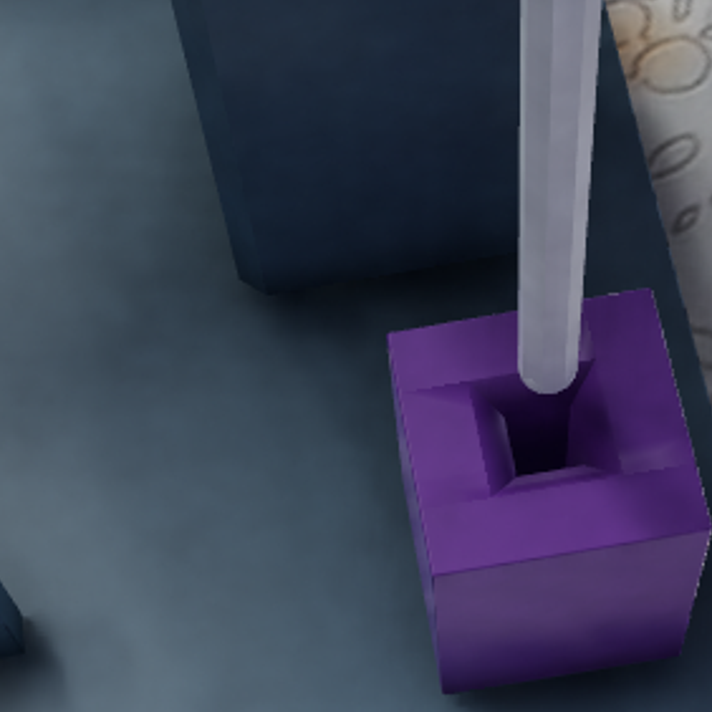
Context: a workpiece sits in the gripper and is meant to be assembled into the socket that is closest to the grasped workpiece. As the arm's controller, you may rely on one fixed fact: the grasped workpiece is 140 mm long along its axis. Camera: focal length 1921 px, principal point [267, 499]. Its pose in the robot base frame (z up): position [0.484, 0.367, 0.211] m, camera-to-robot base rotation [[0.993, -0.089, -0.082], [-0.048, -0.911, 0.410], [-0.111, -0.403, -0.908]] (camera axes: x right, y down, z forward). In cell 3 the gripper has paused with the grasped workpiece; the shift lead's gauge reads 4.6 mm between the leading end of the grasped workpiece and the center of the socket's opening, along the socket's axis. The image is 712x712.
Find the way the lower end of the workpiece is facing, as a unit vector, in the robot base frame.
[0.01, 0.01, -1.00]
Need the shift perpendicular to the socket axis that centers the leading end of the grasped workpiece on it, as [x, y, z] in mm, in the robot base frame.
[-0.5, -2.8, 0.0]
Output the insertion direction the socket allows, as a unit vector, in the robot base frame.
[0.00, 0.00, -1.00]
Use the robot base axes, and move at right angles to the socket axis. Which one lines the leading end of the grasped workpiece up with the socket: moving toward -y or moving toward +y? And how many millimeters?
-y, 2.8 mm
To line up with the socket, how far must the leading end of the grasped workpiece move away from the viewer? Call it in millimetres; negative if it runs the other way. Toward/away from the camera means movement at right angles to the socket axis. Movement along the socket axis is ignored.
-2.9
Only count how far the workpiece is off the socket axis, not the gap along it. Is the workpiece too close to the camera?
No.
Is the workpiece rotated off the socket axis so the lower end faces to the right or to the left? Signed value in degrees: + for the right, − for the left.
0
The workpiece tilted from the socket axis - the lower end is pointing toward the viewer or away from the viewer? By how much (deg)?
away, 1°
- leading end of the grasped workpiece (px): [547, 377]
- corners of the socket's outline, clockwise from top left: [474, 385], [591, 365], [616, 470], [496, 491]
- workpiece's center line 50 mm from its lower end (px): [558, 49]
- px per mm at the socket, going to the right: 10.7
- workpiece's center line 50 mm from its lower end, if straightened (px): [562, 43]
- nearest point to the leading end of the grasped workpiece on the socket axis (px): [545, 405]
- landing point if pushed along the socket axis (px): [546, 400]
